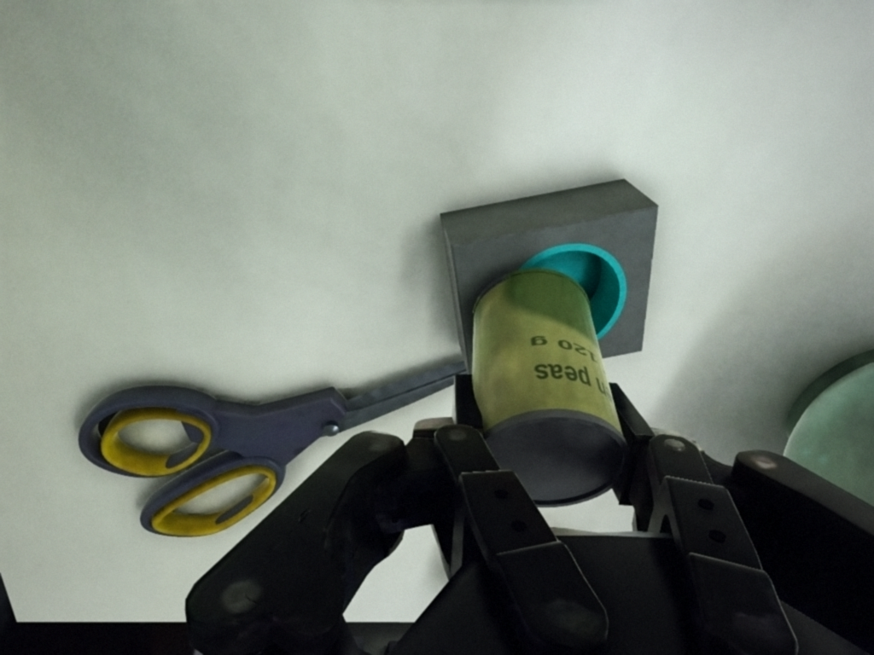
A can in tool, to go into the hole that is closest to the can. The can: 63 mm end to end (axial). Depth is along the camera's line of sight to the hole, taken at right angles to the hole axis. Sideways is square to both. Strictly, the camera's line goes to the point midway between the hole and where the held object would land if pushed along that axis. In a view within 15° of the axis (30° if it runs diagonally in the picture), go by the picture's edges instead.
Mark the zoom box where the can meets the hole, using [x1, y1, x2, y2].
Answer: [340, 220, 700, 580]
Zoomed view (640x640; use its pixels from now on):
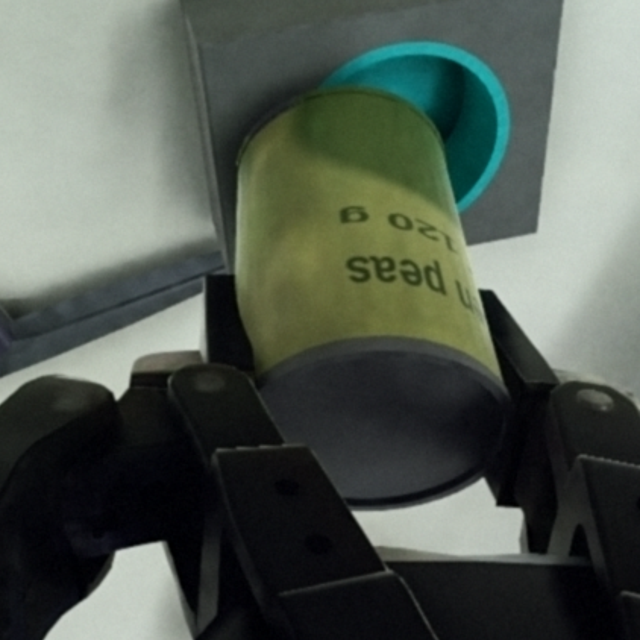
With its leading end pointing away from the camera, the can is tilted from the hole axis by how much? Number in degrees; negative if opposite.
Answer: -1
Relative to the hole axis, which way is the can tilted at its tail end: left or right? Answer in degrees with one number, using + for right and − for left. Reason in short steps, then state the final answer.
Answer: Leading end at (339, 173)
50 mm back along its center line: (367, 373)
If it were straight, that would be at (425, 346)
The difference has a component of 64.5 px left
At about 6.25 px/mm, that's 64.5 / 6.25 = 10.3 mm
Its tail end leans asin(10.3 / 50) = 12° that way, so its leading end points right
Answer: -12
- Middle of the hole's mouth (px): (397, 150)
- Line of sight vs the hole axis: 38°
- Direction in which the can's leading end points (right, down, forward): [0.04, -0.67, 0.74]
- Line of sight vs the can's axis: 41°
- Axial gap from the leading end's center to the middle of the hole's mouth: 5.4 mm
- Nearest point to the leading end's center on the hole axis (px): (406, 164)
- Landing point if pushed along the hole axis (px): (332, 158)
